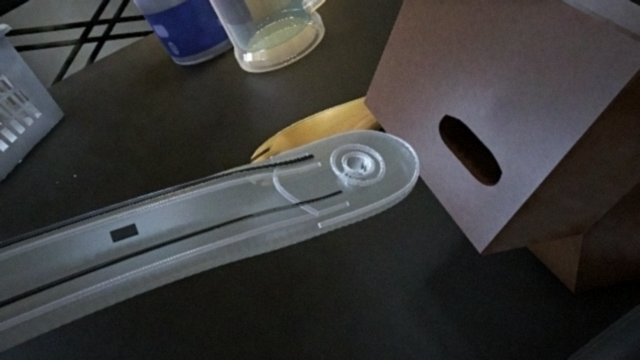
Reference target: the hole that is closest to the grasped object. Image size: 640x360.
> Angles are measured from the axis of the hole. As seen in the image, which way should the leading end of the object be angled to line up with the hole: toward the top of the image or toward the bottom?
bottom

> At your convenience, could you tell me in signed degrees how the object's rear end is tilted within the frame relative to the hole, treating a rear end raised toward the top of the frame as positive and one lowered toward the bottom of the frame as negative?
-14.4°
